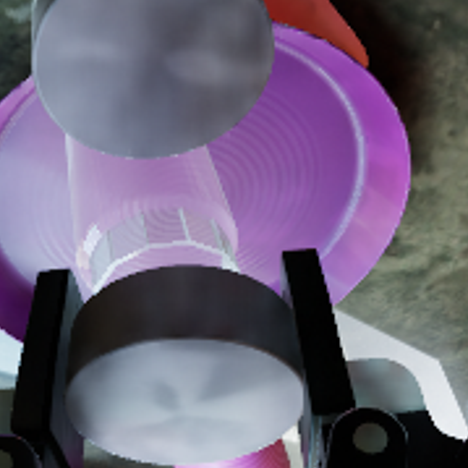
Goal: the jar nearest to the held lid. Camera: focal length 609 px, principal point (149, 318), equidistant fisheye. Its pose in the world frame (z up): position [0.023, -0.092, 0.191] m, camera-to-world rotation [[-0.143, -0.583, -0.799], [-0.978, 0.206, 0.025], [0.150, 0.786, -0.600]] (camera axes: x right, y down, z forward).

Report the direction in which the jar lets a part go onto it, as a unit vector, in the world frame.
[0.00, 0.00, -1.00]
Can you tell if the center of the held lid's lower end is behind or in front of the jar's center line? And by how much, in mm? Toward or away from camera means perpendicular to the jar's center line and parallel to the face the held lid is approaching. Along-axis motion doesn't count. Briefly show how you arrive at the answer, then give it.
Leading end at (183, 344), jar at (167, 293)
Gap along the axis ≈ 29.4 mm
Pushed straight on, it lands at (158, 235)
Its miss has a component of 58.9 px toward the viewer
Scale that way ≈ 2.86 px/mm
Offset = 58.9 / 2.86 = 20.6 mm
=> In front, 20.6 mm
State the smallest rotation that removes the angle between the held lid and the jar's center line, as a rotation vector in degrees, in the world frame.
[9, -4, 0]
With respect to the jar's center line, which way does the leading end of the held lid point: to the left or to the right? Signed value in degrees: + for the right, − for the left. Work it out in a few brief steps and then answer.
Leading end at (183, 344)
10 mm back along its center line: (185, 388)
If it were straight, that would be at (194, 389)
The difference has a component of 8.2 px to the left
At about 5.58 px/mm, that's 8.2 / 5.58 = 1.5 mm
Its back end leans asin(1.5 / 10) = 9° that way, so its leading end points to the right
=> 9
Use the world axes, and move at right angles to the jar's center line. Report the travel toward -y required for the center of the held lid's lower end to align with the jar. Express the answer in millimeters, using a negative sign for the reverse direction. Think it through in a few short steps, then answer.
Move to the right ≈ -1.1 mm, along [0.02, -1.00, 0.00]
Move away from the viewer ≈ 20.6 mm, along [-1.00, -0.02, 0.00]
y: -1.1 × -1.0 + 20.6 × -0.02 = 0.7 mm
=> -0.7
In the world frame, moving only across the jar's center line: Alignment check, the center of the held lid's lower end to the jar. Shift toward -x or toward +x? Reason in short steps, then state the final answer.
Move to the right ≈ -1.1 mm, along [0.02, -1.00, 0.00]
Move away from the viewer ≈ 20.6 mm, along [-1.00, -0.02, 0.00]
x: -1.1 × 0.02 + 20.6 × -1.0 = -20.6 mm
=> -x
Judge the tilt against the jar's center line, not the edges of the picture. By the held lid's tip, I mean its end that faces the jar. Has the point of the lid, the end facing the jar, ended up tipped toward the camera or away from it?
Away from it
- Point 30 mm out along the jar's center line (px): (190, 399)
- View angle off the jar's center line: 51°
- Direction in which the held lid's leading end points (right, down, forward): [0.01, -0.76, 0.64]
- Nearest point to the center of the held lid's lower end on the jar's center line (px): (190, 397)
